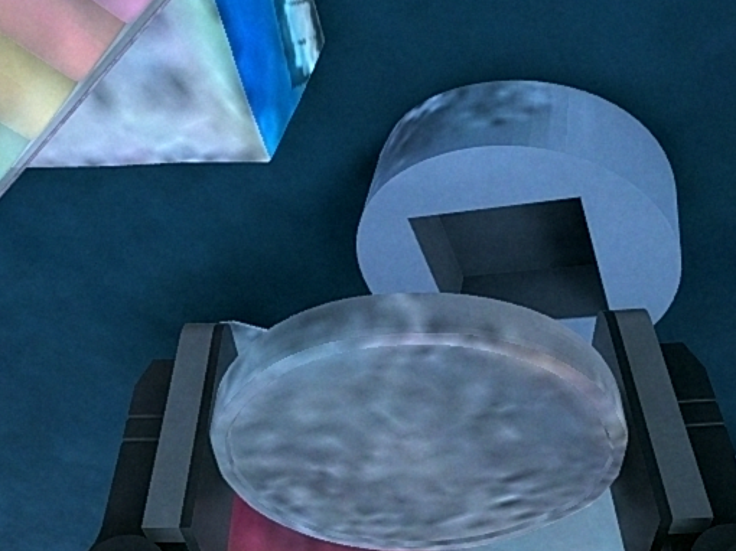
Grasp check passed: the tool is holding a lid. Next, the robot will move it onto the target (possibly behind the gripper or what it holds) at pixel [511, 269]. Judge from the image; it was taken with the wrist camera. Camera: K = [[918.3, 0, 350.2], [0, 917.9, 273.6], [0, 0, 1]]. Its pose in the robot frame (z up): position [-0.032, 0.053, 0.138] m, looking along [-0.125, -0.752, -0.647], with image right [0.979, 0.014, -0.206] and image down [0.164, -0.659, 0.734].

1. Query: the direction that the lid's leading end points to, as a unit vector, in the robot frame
[-0.19, -0.02, -0.98]
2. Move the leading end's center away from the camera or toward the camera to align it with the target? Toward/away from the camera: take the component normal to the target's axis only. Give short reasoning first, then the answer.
Leading end at (417, 420), target at (511, 269)
Gap along the axis ≈ 40.7 mm
Pushed straight on, it lands at (453, 232)
Its miss has a component of 28.0 px toward the camera
Scale that way ≈ 3.76 px/mm
Offset = 28.0 / 3.76 = 7.4 mm
Final answer: away
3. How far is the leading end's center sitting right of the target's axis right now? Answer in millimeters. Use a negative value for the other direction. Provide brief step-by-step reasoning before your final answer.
Leading end at (417, 420), target at (511, 269)
Gap along the axis ≈ 40.7 mm
Pushed straight on, it lands at (453, 232)
Its miss has a component of 63.5 px left
Scale that way ≈ 5.51 px/mm
Offset = 63.5 / 5.51 = 11.5 mm
Final answer: -11.5
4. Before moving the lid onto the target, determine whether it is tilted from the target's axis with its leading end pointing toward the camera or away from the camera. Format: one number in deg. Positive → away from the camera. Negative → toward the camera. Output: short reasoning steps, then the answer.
If it were straight, the lid would be seen about 58° from end-on
It's seen about 57° from end-on
Its tail end leans 58 - 57 = 1° toward the camera, so its leading end points away from the camera
Final answer: +1
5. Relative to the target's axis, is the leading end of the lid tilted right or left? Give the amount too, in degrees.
11° left
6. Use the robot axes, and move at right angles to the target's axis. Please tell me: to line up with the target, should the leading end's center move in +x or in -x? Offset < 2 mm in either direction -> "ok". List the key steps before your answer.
Move right ≈ 11.5 mm, along [1.00, 0.02, 0.00]
Move away from the camera ≈ 7.4 mm, along [0.02, -1.00, 0.00]
x: 11.5 × 1.0 + 7.4 × 0.02 = 11.6 mm
Final answer: +x
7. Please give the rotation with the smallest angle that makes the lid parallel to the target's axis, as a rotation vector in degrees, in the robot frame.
[1, -11, 0]
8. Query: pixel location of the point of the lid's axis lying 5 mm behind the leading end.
(418, 449)
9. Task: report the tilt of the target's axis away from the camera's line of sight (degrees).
47
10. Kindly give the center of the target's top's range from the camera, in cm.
17.3 cm
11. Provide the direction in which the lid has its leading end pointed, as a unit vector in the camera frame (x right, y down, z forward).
[0.02, -0.74, 0.67]
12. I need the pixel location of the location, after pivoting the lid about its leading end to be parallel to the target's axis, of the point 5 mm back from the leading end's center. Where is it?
(412, 448)
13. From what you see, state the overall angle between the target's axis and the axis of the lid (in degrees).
11
